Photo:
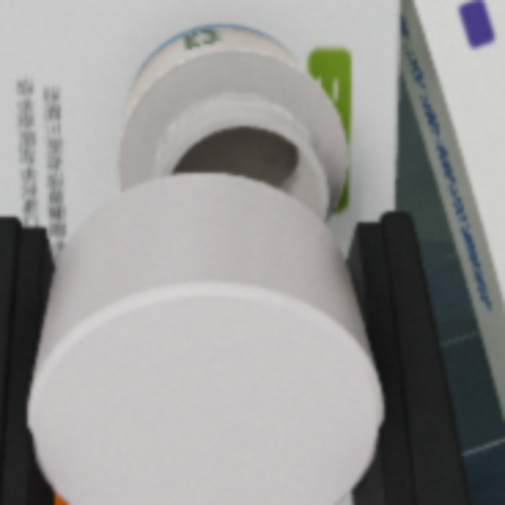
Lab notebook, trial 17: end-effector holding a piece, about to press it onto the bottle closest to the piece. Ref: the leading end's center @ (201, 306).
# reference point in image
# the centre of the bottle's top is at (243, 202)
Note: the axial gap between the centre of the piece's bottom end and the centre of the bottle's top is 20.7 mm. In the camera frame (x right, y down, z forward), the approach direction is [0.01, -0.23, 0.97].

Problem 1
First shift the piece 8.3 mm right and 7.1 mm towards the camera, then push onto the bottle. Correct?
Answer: No. Tilt the piece's tail end 2 deg right and 11 deg towards the camera, pivoting on its leading end. Then make that move, and guide it straight on.
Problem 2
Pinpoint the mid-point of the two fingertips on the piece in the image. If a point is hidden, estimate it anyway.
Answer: (200, 264)
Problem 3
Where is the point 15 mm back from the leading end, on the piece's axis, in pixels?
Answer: (204, 375)
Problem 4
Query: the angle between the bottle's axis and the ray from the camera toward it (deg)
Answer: 17
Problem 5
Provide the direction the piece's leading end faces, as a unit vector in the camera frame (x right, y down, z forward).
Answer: [0.02, -0.41, 0.91]
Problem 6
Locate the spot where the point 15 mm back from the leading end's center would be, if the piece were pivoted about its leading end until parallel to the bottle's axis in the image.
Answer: (205, 354)
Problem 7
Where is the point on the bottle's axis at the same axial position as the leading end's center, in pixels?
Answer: (255, 247)
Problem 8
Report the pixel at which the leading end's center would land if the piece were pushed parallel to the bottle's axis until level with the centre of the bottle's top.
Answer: (196, 255)
